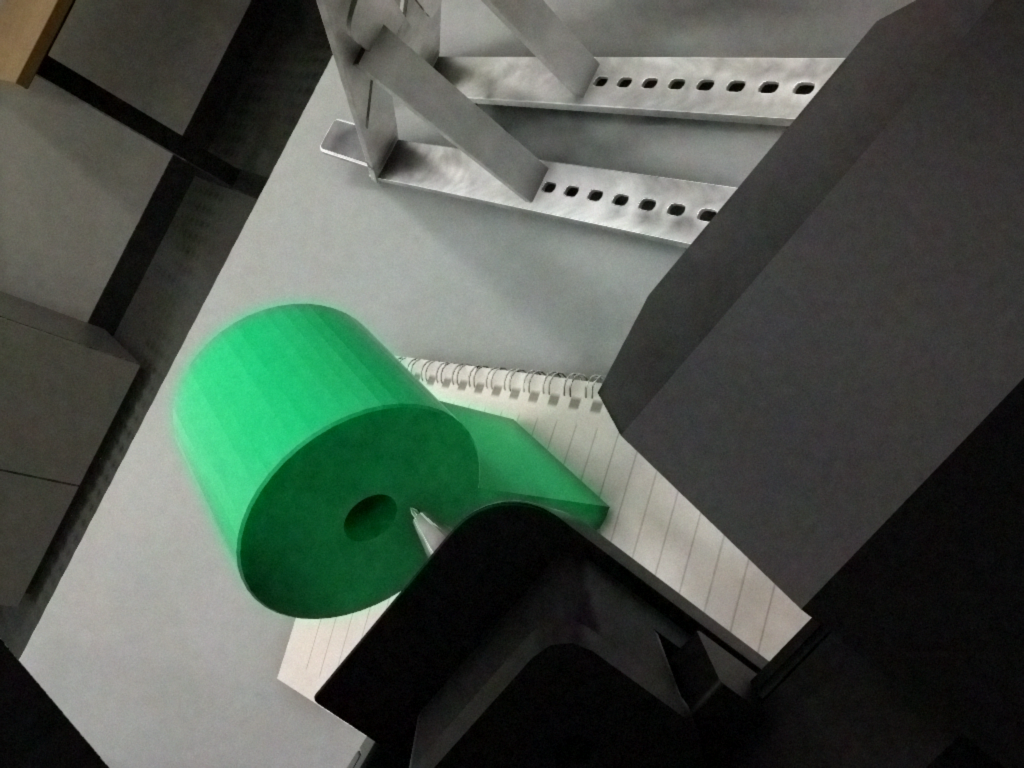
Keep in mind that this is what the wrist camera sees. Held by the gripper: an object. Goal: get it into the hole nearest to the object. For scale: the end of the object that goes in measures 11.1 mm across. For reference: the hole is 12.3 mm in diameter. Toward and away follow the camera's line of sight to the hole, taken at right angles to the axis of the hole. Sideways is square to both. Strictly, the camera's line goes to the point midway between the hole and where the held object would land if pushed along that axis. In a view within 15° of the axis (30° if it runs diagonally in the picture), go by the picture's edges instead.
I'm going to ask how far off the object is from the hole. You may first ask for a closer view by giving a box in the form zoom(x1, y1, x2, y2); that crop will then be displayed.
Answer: zoom(300, 380, 510, 590)
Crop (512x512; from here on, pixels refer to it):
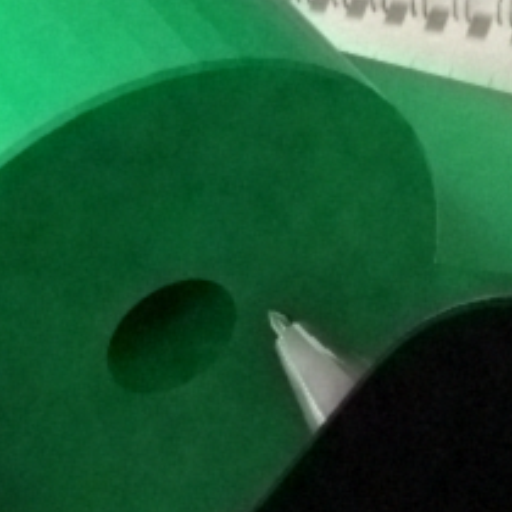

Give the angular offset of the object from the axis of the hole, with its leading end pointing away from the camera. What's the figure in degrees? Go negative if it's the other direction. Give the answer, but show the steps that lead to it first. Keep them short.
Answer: If it were straight, the object would be seen about 49° from end-on
It's seen about 65° from end-on
Its rear end leans 65 - 49 = 16° farther from the camera, so its leading end points closer to the camera
=> -16

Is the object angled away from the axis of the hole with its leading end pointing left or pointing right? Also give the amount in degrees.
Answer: Left, 2°

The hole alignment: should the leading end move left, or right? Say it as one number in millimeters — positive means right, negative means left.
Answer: -7.9

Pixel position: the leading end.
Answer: x=270, y=311

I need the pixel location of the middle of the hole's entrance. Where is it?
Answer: x=172, y=337

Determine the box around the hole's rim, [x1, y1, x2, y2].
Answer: [107, 279, 236, 393]

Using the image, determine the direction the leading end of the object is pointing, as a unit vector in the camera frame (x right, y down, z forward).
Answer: [-0.65, -0.62, 0.44]

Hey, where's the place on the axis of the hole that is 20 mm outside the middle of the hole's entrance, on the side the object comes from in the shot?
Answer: x=280, y=487

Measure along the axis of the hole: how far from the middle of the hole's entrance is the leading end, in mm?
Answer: 4.7 mm

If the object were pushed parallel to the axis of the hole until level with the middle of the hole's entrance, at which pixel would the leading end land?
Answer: x=246, y=279

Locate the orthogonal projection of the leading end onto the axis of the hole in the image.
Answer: x=196, y=369

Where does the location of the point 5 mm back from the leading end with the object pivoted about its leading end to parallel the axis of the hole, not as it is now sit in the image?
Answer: x=298, y=346
